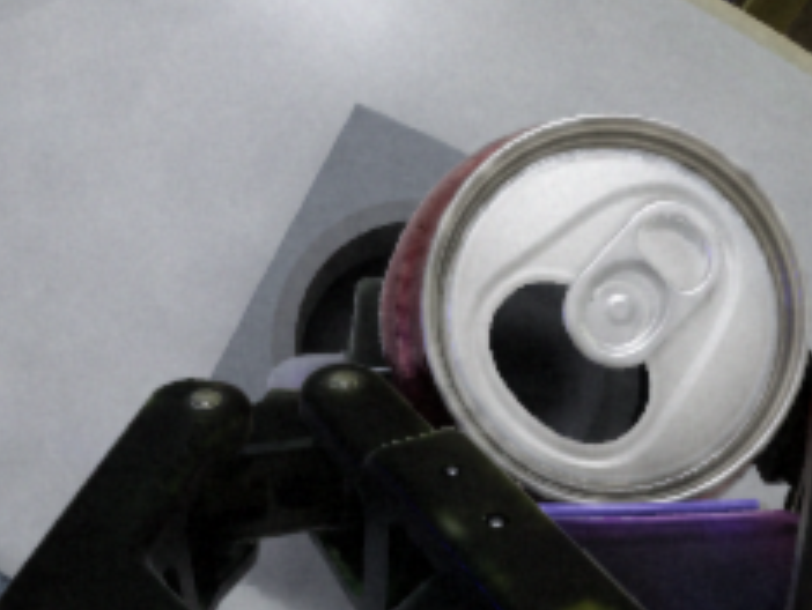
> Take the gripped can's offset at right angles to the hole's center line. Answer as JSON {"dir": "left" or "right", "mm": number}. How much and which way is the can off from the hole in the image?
{"dir": "right", "mm": 25.0}
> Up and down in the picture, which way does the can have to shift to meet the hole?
Up
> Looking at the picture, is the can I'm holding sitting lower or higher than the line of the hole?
lower
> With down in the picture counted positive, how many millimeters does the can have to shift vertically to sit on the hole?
-10.9 mm
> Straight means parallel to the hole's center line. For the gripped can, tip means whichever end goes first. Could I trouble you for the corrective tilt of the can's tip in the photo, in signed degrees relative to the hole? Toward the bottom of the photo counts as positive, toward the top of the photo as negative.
+2°
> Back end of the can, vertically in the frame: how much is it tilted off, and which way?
2°, down
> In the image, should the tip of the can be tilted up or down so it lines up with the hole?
down
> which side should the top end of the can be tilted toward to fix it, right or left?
right
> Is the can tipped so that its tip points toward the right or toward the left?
Its tip points toward the right.
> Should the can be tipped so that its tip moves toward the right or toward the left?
Its tip should move toward the left.
